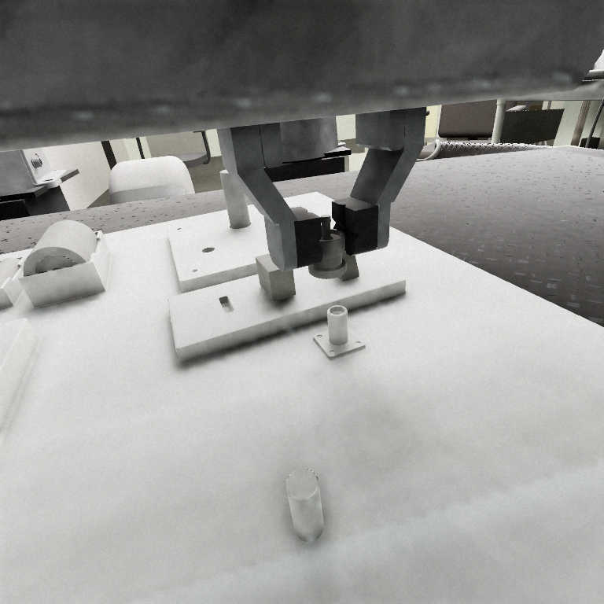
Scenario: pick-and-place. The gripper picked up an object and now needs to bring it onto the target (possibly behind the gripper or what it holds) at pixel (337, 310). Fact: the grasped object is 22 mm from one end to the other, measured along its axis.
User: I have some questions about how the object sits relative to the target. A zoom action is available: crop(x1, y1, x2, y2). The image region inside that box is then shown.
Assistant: crop(250, 170, 430, 350)
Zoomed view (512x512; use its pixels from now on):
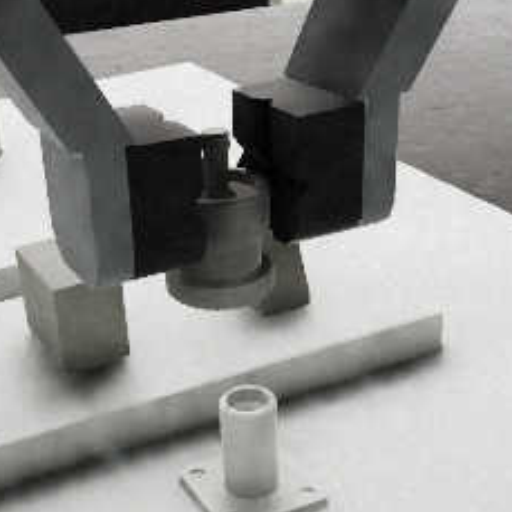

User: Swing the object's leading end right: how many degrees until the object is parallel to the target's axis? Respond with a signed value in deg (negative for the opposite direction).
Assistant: 1.4

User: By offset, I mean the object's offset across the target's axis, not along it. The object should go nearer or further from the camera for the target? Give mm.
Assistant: Nearer, 1.3 mm.

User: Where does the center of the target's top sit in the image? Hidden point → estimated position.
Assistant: [247, 399]

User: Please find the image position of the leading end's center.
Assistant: [219, 286]

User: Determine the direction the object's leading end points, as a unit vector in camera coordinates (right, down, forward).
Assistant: [0.07, 0.85, 0.52]

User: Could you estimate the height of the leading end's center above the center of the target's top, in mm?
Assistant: 17.8 mm

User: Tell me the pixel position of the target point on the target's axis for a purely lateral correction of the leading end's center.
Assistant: [242, 289]

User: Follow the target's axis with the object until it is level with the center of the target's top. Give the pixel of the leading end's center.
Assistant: [226, 395]

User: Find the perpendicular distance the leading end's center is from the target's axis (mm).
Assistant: 3.3 mm
